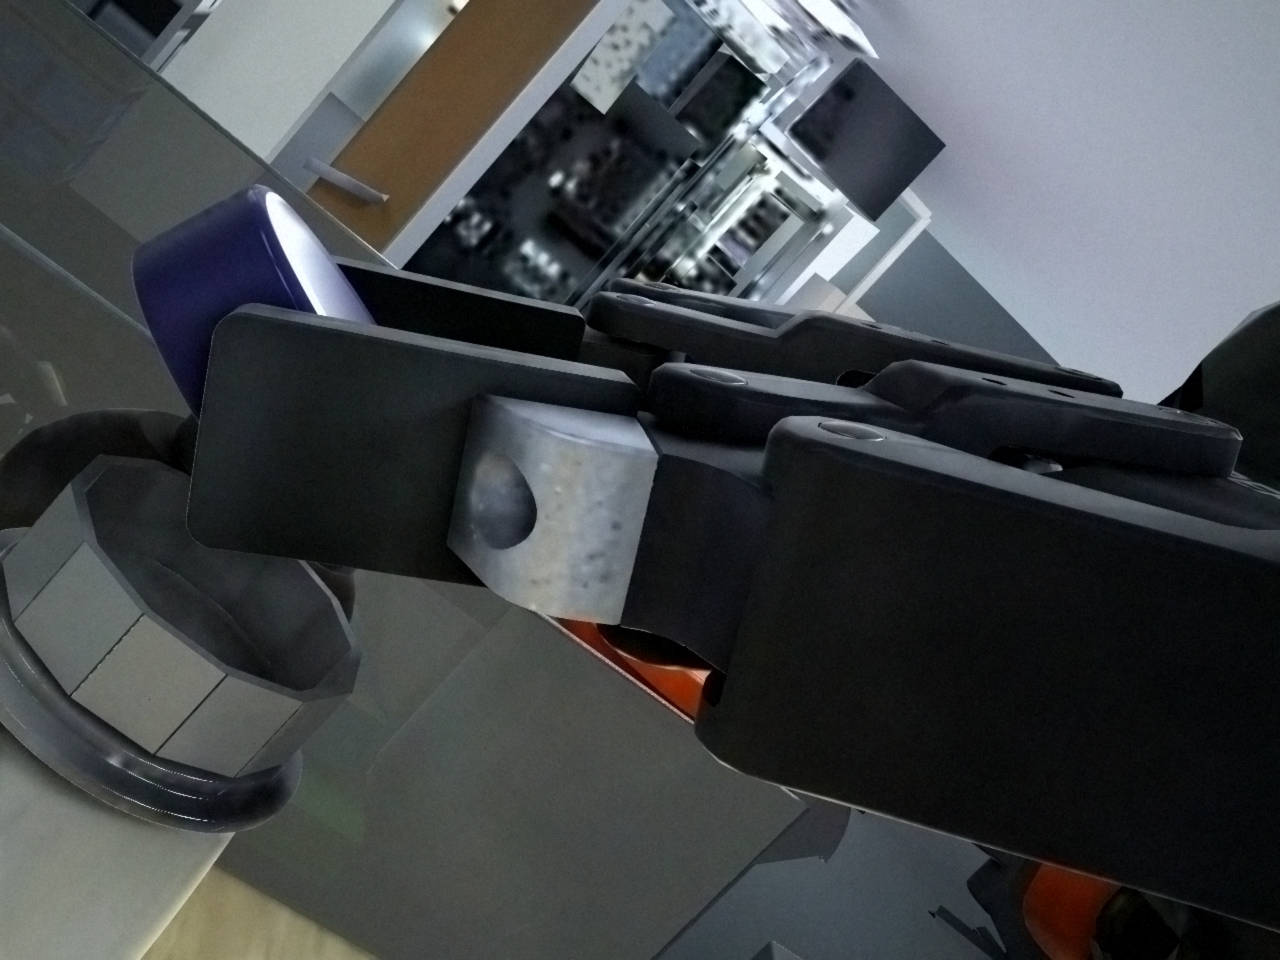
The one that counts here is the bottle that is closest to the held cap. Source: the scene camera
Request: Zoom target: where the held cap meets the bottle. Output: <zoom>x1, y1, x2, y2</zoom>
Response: <zoom>0, 90, 660, 750</zoom>
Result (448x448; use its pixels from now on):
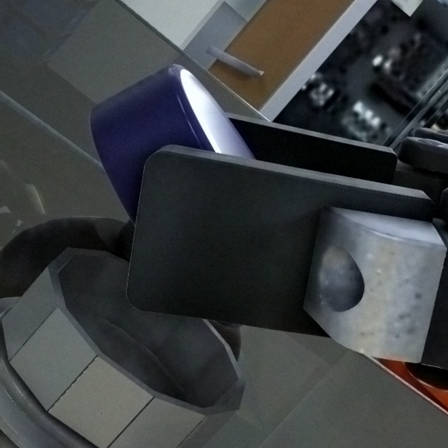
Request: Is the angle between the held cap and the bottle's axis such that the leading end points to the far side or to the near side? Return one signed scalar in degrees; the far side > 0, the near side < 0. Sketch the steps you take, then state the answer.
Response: If it were straight, the held cap would be seen about 71° from end-on
It's seen about 77° from end-on
Its rear end leans 77 - 71 = 6° to the far side, so its leading end points to the near side
Final answer: -6
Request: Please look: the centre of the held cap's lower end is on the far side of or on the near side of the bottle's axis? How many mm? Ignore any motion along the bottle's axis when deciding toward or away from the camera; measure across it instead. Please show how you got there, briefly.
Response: Leading end at (170, 219), bottle at (153, 327)
Gap along the axis ≈ 10.5 mm
Pushed straight on, it lands at (128, 267)
Its miss has a component of 31.6 px to the far side
Scale that way ≈ 2.67 px/mm
Offset = 31.6 / 2.67 = 11.8 mm
Final answer: Far side, 11.8 mm
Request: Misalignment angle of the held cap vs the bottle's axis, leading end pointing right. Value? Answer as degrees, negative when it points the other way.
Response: -18
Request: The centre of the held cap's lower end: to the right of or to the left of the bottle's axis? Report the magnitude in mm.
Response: Left, 8.8 mm
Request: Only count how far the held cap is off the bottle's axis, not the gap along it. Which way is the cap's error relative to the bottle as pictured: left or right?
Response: Left
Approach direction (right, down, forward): [-0.68, 0.72, 0.17]
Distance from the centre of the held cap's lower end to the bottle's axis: 14.7 mm
